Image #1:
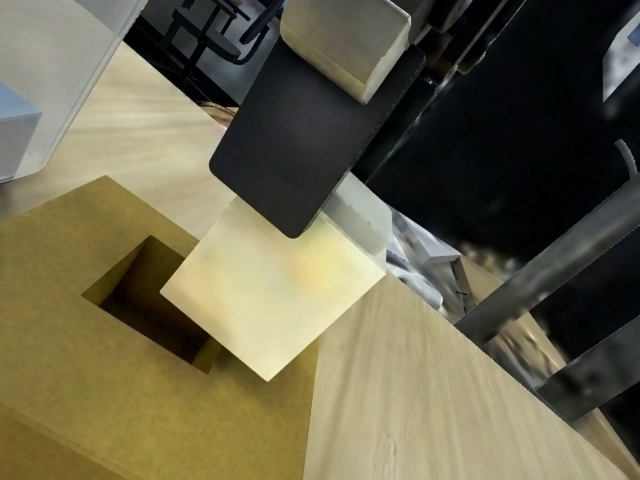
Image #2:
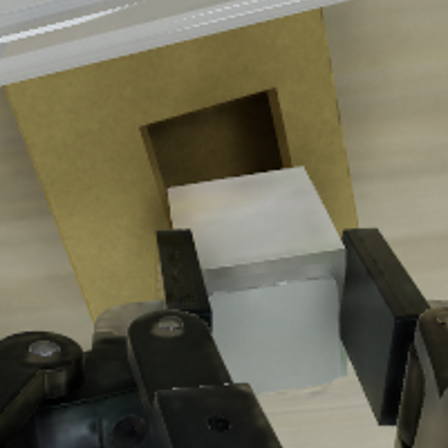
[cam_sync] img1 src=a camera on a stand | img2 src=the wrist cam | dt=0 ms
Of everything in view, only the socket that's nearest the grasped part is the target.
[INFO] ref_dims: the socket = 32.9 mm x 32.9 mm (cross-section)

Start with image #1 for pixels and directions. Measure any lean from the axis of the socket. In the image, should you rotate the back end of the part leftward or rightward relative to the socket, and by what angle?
Leftward, 2°
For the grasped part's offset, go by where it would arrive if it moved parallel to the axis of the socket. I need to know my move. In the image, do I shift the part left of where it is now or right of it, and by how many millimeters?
Left of it, 13.9 mm
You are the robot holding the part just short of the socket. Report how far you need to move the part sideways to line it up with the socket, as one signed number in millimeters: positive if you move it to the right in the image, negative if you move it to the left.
-13.9 mm
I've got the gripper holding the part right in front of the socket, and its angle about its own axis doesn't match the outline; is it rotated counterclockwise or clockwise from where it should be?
It's rotated 7° clockwise from where it should be.
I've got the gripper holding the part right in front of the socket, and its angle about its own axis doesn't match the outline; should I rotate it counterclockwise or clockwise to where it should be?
Rotate it 7° counterclockwise.
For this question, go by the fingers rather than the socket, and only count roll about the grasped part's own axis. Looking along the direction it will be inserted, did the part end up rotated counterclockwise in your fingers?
Yes
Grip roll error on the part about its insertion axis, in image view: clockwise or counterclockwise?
counterclockwise
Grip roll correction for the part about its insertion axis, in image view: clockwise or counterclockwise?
clockwise
